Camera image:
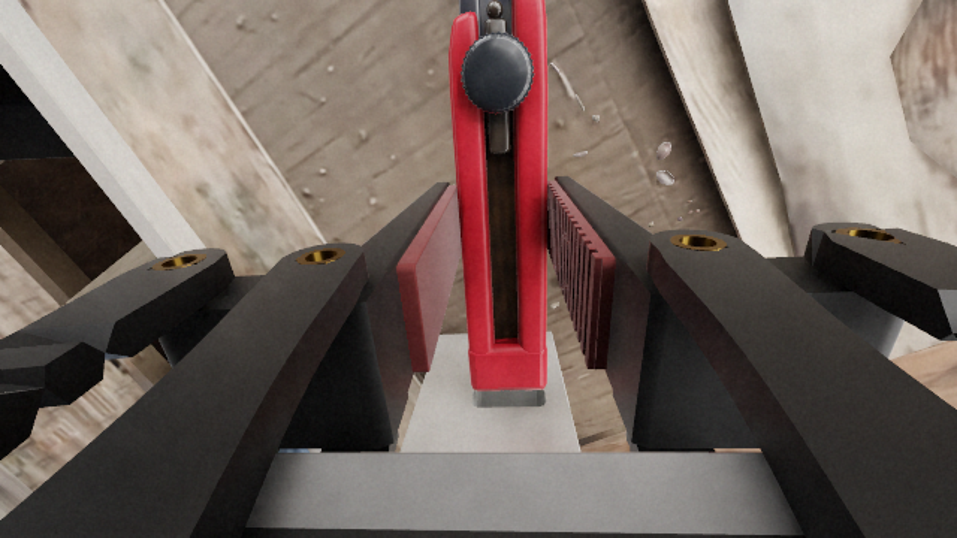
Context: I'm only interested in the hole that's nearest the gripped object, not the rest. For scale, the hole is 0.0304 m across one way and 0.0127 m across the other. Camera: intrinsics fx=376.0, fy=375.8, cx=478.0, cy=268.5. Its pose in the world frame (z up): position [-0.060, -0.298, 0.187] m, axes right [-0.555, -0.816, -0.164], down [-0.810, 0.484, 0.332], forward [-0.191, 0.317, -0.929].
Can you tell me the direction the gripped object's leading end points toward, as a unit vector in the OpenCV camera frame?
[0.06, 0.94, 0.34]
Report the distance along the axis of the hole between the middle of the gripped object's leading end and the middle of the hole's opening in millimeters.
10.8 mm
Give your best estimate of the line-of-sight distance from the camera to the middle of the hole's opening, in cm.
16.6 cm
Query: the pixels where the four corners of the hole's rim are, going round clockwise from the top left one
(473, 388), (543, 386), (547, 406), (471, 407)
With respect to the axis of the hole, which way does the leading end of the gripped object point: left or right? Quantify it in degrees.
left, 1°
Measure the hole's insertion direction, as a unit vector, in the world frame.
[-0.86, 0.50, 0.00]
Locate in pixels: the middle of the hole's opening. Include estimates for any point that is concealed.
(508, 396)
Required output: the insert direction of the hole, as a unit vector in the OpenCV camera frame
[0.07, 0.94, 0.32]
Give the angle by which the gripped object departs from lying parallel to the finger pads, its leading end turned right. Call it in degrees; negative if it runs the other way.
0
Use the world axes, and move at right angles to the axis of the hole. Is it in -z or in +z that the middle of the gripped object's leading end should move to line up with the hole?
-z
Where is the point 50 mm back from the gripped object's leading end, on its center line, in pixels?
(504, 264)
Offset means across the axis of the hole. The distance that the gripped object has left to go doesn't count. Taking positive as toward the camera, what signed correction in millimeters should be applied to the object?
-6.3 mm
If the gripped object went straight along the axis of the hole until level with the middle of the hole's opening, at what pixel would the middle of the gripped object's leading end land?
(509, 407)
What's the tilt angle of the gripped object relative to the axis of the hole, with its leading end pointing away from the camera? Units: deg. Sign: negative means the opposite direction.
1
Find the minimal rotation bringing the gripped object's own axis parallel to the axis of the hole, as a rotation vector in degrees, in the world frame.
[0, 1, 1]
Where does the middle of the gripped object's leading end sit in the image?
(508, 384)
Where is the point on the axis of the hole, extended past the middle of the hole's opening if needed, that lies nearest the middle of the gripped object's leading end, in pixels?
(507, 374)
